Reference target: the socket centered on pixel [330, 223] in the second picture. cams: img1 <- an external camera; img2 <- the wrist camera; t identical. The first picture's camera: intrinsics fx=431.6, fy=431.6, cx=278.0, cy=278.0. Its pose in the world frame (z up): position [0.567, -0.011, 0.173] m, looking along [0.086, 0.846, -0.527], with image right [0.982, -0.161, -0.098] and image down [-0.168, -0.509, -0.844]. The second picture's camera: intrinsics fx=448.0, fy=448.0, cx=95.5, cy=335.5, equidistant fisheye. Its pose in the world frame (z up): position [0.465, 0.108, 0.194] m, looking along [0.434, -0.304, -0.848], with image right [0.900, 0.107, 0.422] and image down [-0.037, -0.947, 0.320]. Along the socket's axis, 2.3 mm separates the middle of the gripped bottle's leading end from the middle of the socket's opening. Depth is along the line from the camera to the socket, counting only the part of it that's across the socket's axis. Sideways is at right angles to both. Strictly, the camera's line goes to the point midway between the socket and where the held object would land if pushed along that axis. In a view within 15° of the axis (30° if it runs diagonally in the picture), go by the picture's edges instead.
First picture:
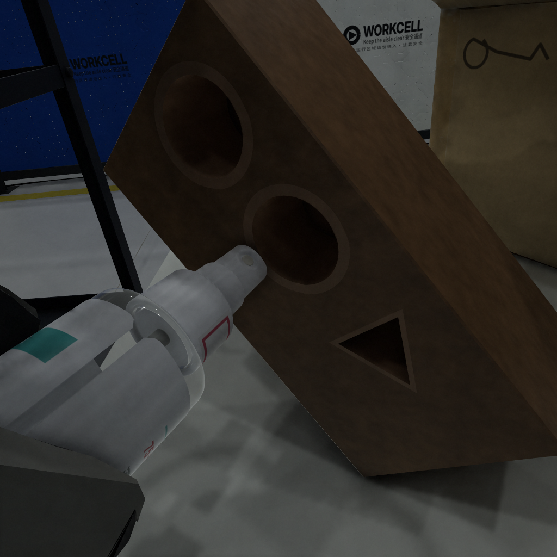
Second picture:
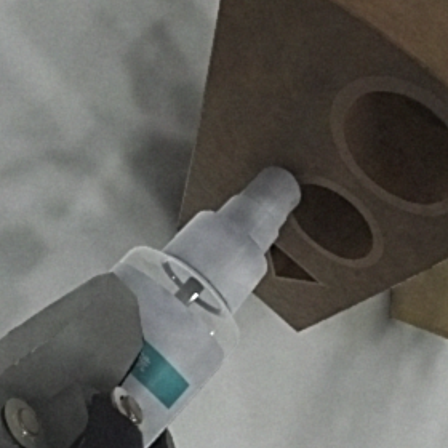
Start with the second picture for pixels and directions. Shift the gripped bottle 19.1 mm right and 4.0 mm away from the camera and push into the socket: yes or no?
Yes. It's already straight, so go ahead.
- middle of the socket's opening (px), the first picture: (293, 242)
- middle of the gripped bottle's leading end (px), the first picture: (250, 262)
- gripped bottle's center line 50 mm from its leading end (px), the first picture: (145, 351)
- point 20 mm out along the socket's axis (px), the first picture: (259, 272)
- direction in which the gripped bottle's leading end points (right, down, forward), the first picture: [0.52, -0.50, 0.69]
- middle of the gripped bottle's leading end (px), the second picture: (283, 183)
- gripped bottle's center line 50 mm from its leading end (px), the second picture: (181, 300)
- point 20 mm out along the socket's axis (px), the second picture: (297, 267)
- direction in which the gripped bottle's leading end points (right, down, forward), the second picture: [0.68, -0.74, 0.05]
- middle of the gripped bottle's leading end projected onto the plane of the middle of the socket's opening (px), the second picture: (287, 179)
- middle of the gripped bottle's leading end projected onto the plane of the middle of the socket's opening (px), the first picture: (254, 259)

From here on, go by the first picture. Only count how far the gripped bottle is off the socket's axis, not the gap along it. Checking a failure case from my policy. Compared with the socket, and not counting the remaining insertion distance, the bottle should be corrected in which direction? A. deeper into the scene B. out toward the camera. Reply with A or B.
B

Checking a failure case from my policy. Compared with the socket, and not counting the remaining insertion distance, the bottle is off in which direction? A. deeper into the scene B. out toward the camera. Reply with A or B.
A
